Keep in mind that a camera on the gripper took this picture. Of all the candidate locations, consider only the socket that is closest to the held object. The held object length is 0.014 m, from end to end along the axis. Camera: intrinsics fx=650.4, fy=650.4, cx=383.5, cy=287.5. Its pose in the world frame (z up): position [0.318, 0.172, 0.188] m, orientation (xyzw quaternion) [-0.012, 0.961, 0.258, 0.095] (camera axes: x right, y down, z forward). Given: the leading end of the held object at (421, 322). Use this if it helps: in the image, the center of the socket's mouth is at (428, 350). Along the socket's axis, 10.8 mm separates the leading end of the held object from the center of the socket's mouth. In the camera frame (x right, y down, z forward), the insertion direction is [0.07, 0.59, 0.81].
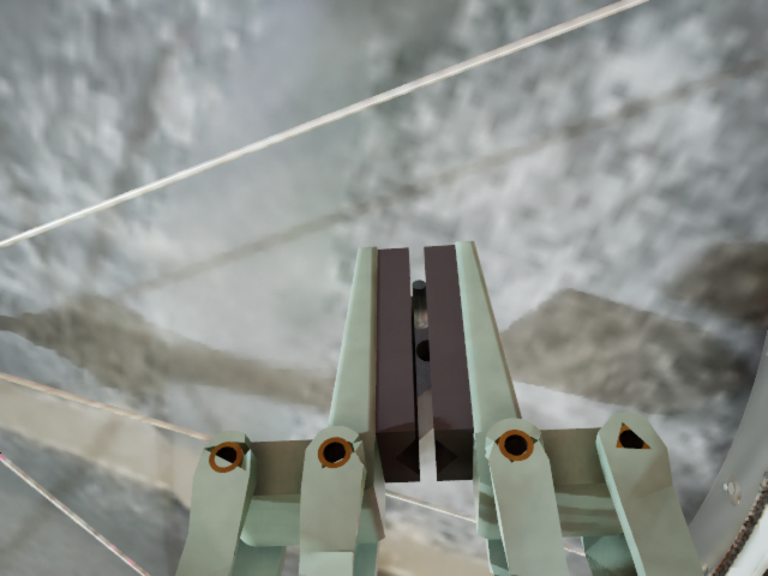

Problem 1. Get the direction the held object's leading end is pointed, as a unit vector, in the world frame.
[-0.01, 0.98, -0.21]

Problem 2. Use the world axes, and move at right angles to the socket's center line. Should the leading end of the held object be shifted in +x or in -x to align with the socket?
-x

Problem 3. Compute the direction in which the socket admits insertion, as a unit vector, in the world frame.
[0.03, 0.91, -0.41]

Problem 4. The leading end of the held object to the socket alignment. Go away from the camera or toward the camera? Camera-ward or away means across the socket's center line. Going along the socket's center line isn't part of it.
Toward

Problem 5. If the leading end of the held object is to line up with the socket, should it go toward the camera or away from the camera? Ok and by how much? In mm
2.3 mm toward

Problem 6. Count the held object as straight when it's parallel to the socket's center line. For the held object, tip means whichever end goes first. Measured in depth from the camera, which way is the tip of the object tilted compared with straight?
Toward the camera

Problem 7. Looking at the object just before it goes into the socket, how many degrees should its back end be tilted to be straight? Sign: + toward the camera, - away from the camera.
+12°

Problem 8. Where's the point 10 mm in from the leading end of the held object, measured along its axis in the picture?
(419, 294)

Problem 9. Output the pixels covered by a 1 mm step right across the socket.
3.6

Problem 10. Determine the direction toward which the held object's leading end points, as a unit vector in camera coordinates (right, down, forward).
[0.08, 0.74, 0.67]

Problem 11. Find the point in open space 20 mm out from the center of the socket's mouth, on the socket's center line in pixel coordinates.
(427, 310)

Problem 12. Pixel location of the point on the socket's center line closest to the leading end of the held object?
(427, 329)

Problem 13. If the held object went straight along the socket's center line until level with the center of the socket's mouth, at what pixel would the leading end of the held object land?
(421, 343)
